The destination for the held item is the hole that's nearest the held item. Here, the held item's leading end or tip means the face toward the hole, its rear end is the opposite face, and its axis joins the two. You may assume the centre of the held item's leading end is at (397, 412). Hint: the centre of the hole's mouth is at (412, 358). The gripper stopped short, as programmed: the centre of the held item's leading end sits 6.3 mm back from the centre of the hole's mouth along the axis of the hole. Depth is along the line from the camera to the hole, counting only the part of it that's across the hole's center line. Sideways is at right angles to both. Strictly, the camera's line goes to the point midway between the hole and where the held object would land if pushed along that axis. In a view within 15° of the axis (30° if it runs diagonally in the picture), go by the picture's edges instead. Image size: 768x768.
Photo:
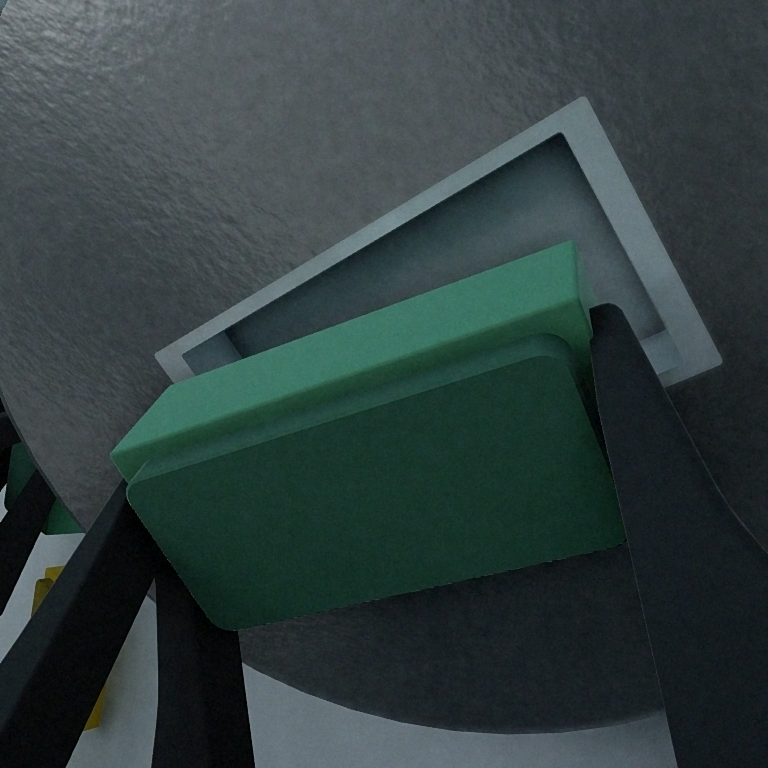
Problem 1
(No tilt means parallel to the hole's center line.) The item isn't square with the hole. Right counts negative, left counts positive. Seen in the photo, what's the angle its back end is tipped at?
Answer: -4°
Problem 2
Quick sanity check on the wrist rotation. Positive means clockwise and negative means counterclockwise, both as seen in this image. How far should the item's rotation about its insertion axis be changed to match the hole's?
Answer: -9°
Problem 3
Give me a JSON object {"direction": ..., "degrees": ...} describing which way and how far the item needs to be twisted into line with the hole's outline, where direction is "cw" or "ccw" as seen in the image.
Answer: {"direction": "ccw", "degrees": 9}
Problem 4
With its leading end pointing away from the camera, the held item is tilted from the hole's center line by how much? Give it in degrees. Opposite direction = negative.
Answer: -1
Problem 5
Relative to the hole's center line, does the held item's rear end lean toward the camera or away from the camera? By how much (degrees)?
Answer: Away, 1 degree
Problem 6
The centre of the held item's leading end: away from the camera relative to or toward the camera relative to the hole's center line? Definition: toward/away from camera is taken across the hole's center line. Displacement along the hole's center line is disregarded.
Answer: Away
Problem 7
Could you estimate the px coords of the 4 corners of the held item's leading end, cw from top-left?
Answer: (167, 385), (574, 238), (648, 442), (265, 543)
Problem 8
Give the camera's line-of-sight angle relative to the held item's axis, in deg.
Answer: 32 degrees
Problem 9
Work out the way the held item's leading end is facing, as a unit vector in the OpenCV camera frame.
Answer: [0.18, -0.47, 0.86]
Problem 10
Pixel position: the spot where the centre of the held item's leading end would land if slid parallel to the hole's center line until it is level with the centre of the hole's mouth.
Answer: (406, 394)
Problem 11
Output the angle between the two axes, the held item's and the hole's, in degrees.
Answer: 4 degrees
